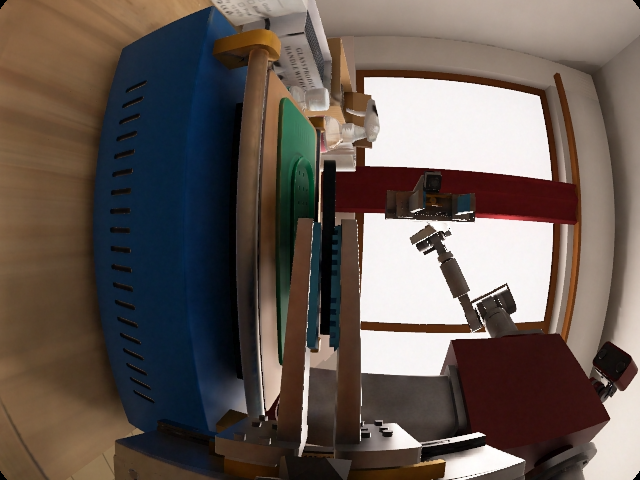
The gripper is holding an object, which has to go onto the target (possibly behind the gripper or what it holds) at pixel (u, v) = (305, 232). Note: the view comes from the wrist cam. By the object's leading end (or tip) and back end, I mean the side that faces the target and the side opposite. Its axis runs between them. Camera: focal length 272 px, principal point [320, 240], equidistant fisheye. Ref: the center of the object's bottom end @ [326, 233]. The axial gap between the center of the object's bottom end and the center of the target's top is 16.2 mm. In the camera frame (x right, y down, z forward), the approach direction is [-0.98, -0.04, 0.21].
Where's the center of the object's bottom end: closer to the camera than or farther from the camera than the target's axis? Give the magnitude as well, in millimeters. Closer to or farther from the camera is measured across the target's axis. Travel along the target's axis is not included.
Can't tell exactly from this view: probably between 11.0 mm closer and 1.0 mm farther. I'd look again from closer, or from another side.

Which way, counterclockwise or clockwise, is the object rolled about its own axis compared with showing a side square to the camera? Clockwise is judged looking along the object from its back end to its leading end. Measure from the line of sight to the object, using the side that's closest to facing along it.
counterclockwise

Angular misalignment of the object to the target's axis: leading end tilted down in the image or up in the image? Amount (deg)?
down, 1°

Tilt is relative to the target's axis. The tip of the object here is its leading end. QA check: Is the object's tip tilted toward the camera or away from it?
The tip is tilted 9° toward the camera.

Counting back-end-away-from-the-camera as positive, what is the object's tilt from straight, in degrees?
9 degrees
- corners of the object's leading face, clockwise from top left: [323, 156], [329, 187], [328, 262], [319, 340]
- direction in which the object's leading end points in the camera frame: [-1.00, -0.03, 0.05]
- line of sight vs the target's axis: 75°
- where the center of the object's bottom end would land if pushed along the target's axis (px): [303, 232]
